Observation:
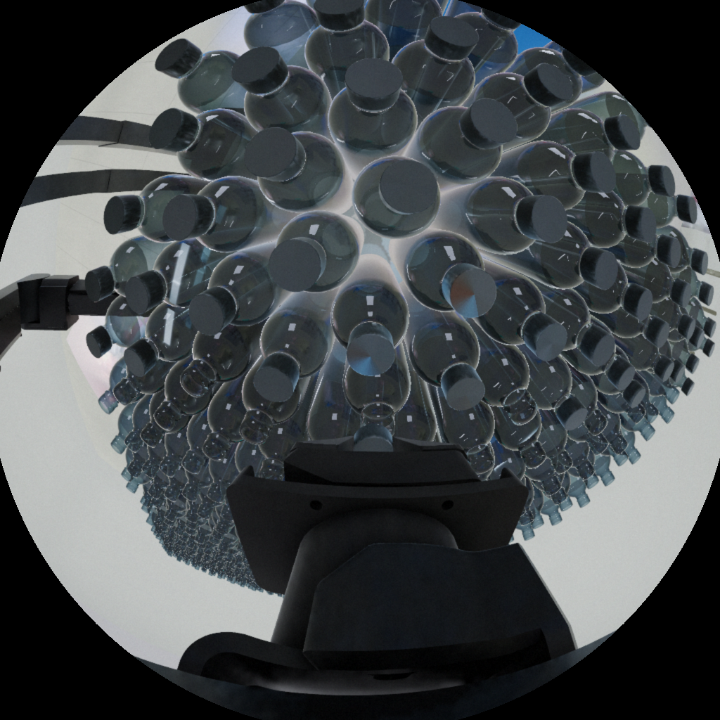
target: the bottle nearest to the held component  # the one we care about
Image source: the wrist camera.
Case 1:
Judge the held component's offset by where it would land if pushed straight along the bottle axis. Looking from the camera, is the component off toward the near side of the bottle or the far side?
Far side
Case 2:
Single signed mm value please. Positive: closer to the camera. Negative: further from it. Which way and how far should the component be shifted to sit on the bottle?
4.0
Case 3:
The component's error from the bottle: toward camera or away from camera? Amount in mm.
Away from camera, 4.0 mm.
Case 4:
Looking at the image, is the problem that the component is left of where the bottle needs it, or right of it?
It's left of it.
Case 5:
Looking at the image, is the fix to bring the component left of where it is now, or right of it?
The fix is to bring it right.
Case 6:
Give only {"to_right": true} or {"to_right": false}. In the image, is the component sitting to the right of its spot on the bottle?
{"to_right": false}
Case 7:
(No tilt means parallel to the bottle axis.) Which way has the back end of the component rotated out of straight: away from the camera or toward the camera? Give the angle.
Toward the camera, 14°
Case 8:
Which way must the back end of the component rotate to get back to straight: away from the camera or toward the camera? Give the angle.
Away from the camera, 14°
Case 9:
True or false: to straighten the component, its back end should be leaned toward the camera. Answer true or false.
false
